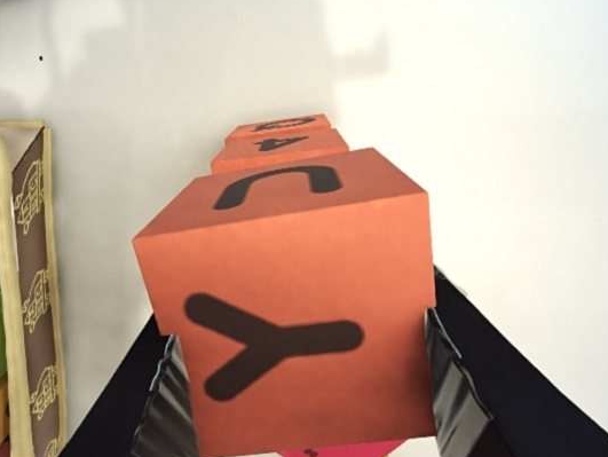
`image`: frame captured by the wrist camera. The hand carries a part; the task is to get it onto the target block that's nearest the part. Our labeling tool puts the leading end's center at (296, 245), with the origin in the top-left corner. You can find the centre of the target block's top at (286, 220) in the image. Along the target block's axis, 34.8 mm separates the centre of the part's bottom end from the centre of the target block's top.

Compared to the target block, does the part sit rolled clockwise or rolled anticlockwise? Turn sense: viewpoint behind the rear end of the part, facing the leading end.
Anticlockwise
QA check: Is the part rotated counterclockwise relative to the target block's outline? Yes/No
Yes
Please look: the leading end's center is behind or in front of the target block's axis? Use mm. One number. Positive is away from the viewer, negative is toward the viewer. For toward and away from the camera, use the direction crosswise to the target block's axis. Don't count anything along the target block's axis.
-4.3
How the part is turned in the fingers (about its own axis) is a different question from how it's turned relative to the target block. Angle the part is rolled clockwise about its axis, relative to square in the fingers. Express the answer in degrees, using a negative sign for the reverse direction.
-1
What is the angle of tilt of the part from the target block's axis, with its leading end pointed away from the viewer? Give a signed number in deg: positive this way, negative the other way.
1
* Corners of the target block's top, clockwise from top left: (208, 161), (350, 145), (358, 274), (231, 286)
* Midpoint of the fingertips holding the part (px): (294, 265)
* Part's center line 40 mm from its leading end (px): (298, 318)
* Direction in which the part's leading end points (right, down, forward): [0.05, -0.34, 0.94]
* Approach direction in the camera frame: [0.05, -0.36, 0.93]
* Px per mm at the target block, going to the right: 2.7
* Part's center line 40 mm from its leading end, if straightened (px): (297, 321)
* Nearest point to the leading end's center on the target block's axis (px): (284, 259)
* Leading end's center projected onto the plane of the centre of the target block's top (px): (296, 209)
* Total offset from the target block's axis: 5.6 mm
